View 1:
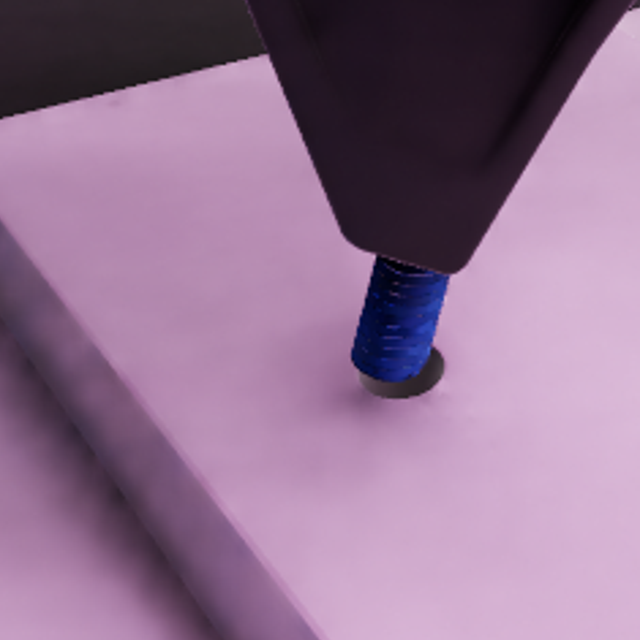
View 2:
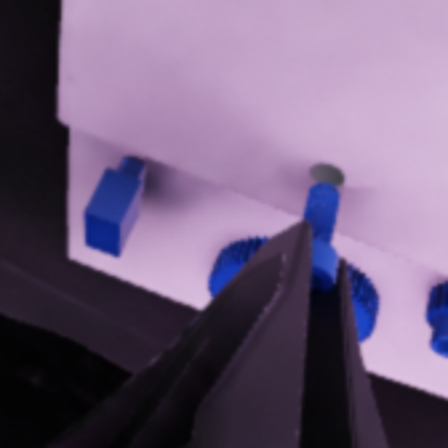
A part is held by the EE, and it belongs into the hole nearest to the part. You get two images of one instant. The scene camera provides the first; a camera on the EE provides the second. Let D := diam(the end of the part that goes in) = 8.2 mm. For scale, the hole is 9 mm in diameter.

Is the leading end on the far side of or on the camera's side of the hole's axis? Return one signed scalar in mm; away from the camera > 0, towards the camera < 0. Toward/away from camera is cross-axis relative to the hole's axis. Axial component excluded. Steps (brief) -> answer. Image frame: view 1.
View 1: leading end at (388, 358), hole at (402, 366)
View 2: leading end at (324, 193), hole at (326, 175)
Let g be the gap along the axis, d the offset away from view 1's camera, and s the offset to the right in view 1
s ≈ -1.5 mm
In view 1 it looks 0.8 mm out along the axis: 0.76 g + 0.65 d = 0.8
In view 2 it looks 4.5 mm out along the axis: 0.79 g - 0.43 d - 0.44 s = 4.5
Solving: g = 3.4 mm, d = -2.7 mm
Answer: -2.7
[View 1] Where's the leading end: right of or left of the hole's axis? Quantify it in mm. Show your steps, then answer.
Leading end at (388, 358), hole at (402, 366)
Gap along the axis ≈ 3.4 mm
Pushed straight in, it lands at (385, 384)
Its miss has a component of 14.2 px left
Scale that way ≈ 9.42 px/mm
Offset = 14.2 / 9.42 = 1.5 mm
Answer: 1.5 mm left
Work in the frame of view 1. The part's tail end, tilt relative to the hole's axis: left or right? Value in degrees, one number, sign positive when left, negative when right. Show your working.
Leading end at (388, 358)
10 mm back along its center line: (410, 279)
If it were straight, that would be at (397, 279)
The difference has a component of 13.0 px right
At about 9.73 px/mm, that's 13.0 / 9.73 = 1.3 mm
Its tail end leans asin(1.3 / 10) = 7° that way, so its leading end points left
Answer: -7
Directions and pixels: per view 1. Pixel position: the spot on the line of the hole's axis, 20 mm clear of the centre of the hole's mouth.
(419, 211)
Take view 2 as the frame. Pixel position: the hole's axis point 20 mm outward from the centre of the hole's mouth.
(306, 237)
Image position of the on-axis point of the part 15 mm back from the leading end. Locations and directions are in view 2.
(316, 238)
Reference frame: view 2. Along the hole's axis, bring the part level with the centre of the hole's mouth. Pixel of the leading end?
(327, 183)
